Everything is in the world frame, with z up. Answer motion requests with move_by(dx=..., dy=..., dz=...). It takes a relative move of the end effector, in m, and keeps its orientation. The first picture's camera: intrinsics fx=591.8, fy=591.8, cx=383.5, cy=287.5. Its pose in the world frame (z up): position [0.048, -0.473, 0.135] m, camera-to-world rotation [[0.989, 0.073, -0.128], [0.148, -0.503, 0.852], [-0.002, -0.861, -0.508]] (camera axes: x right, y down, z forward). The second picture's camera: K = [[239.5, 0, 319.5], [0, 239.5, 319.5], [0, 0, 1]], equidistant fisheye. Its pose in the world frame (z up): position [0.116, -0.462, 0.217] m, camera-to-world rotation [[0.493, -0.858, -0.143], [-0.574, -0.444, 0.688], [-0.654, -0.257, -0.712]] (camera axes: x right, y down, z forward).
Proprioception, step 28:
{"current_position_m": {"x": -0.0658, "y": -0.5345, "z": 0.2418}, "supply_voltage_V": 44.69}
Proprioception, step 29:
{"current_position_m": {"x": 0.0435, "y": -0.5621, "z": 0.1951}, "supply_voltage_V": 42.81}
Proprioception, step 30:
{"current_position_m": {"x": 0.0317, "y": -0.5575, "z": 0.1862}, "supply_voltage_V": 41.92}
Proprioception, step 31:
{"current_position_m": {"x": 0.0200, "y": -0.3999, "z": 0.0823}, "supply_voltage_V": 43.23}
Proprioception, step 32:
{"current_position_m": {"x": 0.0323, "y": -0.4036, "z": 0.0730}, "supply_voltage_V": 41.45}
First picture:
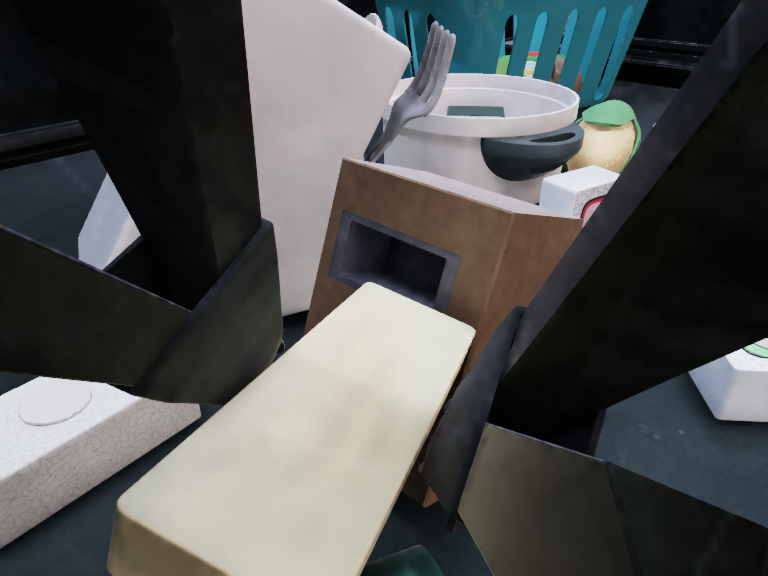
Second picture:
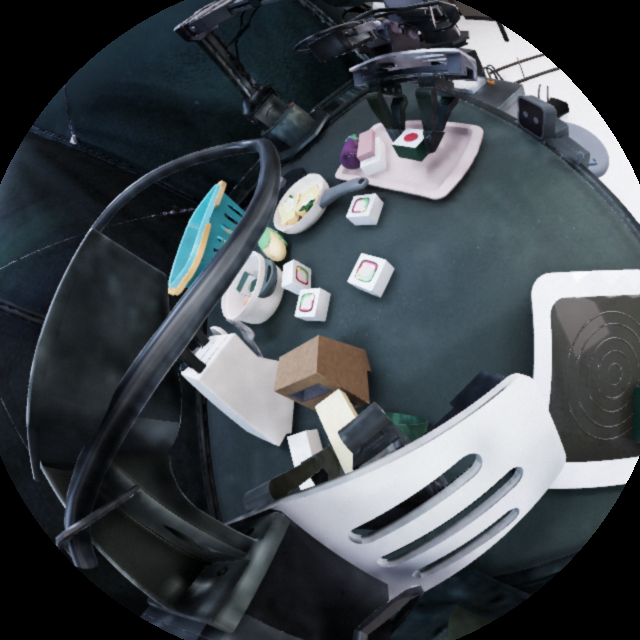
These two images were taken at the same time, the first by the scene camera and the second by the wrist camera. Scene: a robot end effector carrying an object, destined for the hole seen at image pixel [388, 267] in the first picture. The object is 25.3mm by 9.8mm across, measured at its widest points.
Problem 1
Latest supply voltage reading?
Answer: 41.45 V
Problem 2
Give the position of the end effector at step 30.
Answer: {"x": 0.0317, "y": -0.5575, "z": 0.1862}
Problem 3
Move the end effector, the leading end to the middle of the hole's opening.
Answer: move_by(dx=-0.0080, dy=0.0173, dz=0.0037)
